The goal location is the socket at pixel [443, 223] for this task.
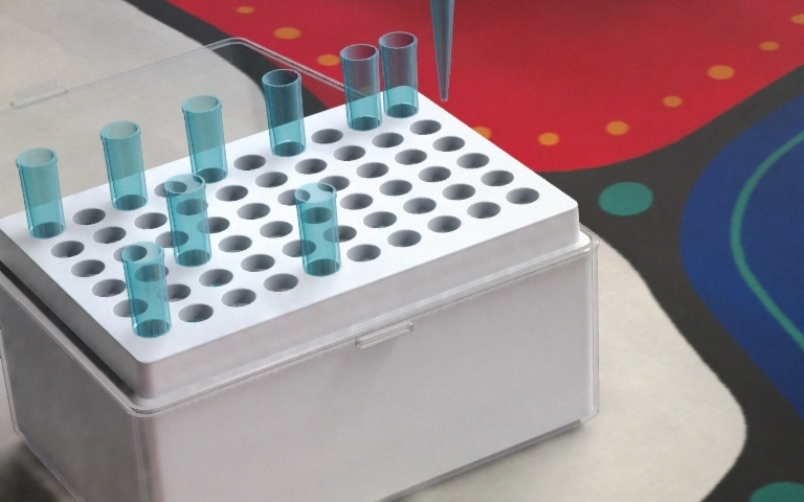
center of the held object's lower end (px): x=444, y=99
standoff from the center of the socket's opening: 29.4 mm
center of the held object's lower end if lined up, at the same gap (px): x=436, y=107
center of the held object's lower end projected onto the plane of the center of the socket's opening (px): x=451, y=215

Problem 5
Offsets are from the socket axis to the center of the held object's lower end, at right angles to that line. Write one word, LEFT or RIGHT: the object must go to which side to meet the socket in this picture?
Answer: LEFT

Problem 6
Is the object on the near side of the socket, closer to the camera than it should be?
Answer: No

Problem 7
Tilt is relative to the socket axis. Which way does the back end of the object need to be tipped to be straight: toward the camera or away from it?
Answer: The back end needs to be tipped toward the camera.

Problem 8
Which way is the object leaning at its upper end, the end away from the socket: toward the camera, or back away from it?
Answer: Back away from it
